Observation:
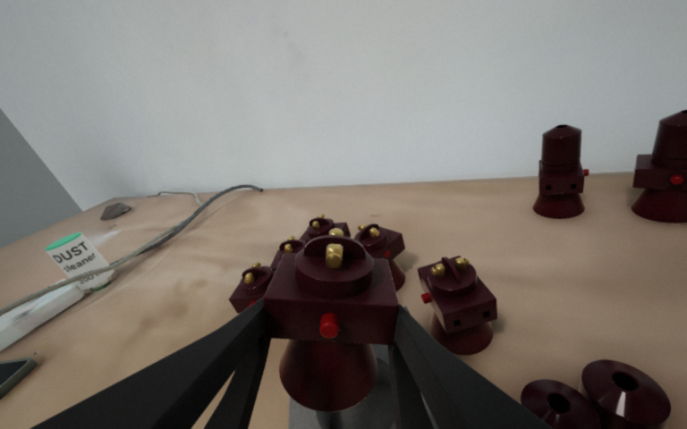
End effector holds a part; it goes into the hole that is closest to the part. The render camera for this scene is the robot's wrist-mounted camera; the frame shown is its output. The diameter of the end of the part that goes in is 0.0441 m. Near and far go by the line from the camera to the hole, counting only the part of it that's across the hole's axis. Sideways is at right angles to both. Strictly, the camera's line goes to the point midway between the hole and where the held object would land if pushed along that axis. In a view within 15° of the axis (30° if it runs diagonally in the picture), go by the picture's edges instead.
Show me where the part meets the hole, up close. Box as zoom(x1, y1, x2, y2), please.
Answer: zoom(130, 129, 430, 429)
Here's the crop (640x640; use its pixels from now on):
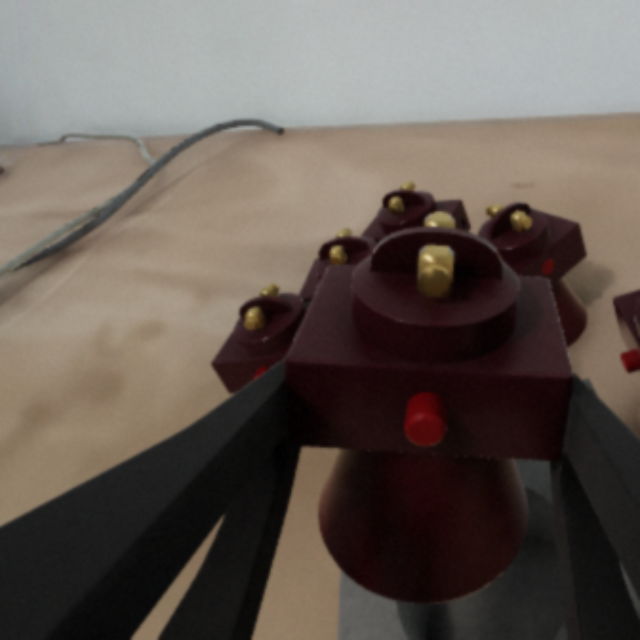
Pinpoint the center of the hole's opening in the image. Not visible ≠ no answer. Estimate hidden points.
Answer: (484, 567)
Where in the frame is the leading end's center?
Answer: (424, 501)
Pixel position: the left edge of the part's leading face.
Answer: (320, 534)
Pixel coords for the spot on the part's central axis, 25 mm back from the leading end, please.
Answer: (429, 407)
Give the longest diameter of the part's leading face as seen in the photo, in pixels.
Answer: 210
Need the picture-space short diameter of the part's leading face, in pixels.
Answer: 179
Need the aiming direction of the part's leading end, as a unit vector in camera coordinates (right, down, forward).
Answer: [-0.06, 0.94, 0.35]
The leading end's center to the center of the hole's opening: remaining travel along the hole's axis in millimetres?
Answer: 33.8 mm
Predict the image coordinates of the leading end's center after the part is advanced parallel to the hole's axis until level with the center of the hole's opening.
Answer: (468, 590)
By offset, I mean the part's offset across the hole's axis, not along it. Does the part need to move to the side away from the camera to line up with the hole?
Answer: Yes
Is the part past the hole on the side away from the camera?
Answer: No
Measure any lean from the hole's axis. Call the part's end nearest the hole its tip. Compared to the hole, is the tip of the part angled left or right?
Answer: Left.
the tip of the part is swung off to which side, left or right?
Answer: left
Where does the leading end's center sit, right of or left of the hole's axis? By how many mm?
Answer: 5.7 mm left
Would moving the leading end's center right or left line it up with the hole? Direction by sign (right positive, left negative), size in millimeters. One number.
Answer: 5.7
